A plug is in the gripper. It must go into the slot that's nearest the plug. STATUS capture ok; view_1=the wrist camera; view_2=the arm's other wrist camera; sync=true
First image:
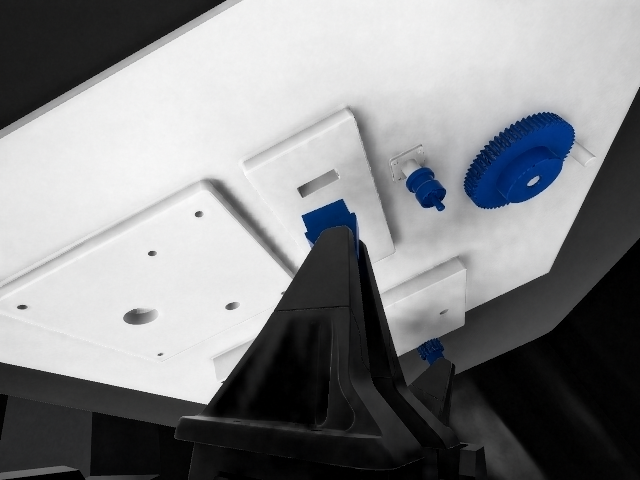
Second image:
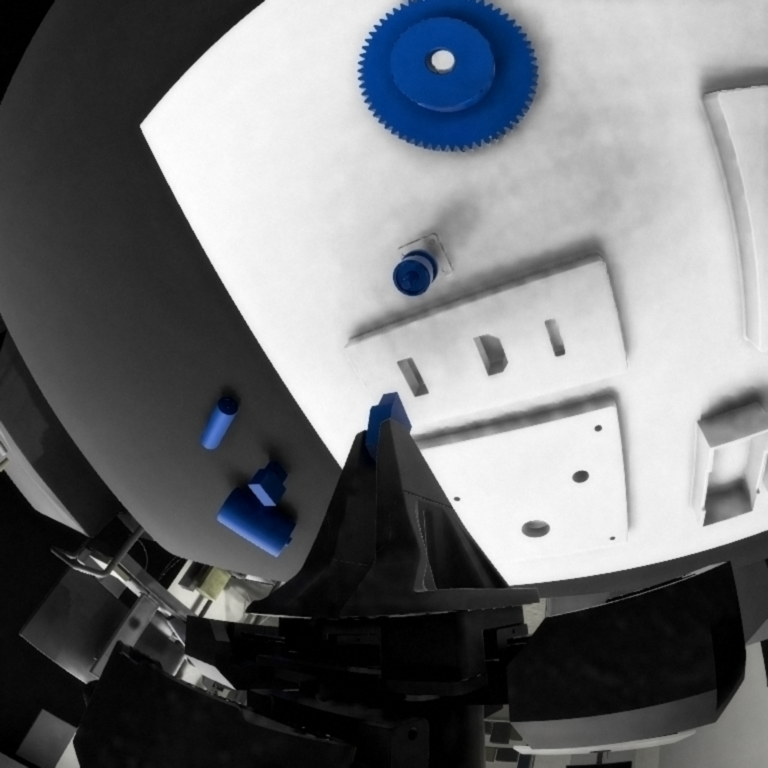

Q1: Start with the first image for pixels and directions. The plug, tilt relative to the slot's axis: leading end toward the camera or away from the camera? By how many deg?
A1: toward, 1.0°
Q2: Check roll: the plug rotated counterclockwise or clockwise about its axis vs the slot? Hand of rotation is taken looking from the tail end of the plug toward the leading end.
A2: clockwise
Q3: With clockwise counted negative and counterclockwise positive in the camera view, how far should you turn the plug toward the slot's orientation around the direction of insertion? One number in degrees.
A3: +5.9°
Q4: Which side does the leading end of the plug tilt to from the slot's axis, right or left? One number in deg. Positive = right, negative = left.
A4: +1.1
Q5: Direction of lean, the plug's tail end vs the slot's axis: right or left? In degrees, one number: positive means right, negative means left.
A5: -1.1
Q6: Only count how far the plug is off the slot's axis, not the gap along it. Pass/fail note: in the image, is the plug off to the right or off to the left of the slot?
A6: Off to the left
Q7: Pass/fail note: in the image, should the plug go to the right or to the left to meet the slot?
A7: To the right
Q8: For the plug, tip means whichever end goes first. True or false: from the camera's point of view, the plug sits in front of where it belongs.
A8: True
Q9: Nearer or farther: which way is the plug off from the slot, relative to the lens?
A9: Nearer
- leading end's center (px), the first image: x=323, y=211
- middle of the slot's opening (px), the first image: x=318, y=183
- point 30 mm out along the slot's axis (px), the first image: x=343, y=232
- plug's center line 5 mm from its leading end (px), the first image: x=327, y=220
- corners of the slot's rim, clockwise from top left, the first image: x=296, y=188, x=335, y=168, x=340, y=178, x=302, y=198
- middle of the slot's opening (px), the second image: x=413, y=377
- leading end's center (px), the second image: x=397, y=410
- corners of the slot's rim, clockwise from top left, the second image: x=396, y=361, x=411, y=357, x=429, y=393, x=414, y=397
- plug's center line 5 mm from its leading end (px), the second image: x=394, y=418
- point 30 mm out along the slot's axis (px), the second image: x=395, y=418
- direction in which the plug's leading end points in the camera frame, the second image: [0.26, -0.54, 0.80]
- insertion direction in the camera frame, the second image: [0.29, -0.53, 0.80]
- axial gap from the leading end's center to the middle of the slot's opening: 0.0191 m
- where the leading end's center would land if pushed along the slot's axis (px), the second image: x=408, y=386
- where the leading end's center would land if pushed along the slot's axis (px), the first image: x=309, y=181
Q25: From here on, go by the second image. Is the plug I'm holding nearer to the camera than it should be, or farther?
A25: It's farther than it should be.
